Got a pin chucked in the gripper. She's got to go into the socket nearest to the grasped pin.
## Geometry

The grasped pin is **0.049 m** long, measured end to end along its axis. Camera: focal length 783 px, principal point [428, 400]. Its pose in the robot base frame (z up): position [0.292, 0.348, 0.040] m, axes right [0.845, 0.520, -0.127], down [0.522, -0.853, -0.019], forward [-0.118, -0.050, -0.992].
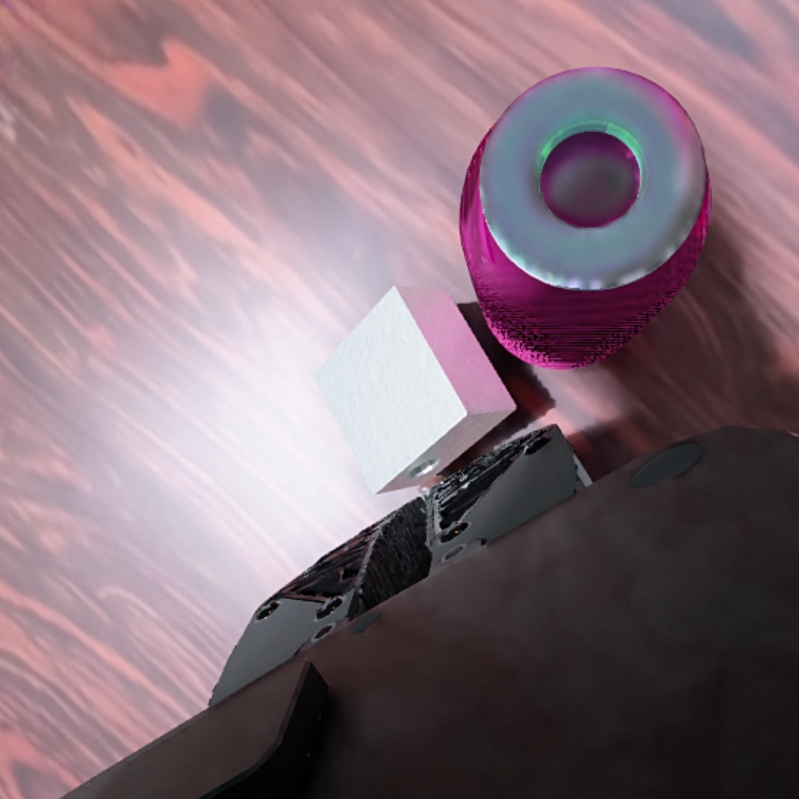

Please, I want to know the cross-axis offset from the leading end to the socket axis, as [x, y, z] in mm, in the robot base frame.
[-0.3, 1.0, 2.8]
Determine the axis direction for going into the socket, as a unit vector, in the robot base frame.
[-0.86, 0.45, -0.25]
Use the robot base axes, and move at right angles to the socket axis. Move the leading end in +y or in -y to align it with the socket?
+y
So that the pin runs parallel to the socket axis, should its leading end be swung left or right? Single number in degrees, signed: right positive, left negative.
1
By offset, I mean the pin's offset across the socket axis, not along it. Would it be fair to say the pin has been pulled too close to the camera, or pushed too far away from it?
pushed
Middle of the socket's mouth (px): [423, 468]
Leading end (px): [429, 482]
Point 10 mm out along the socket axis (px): [443, 505]
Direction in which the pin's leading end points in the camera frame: [-0.48, -0.82, 0.30]
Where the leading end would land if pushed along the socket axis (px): [423, 472]
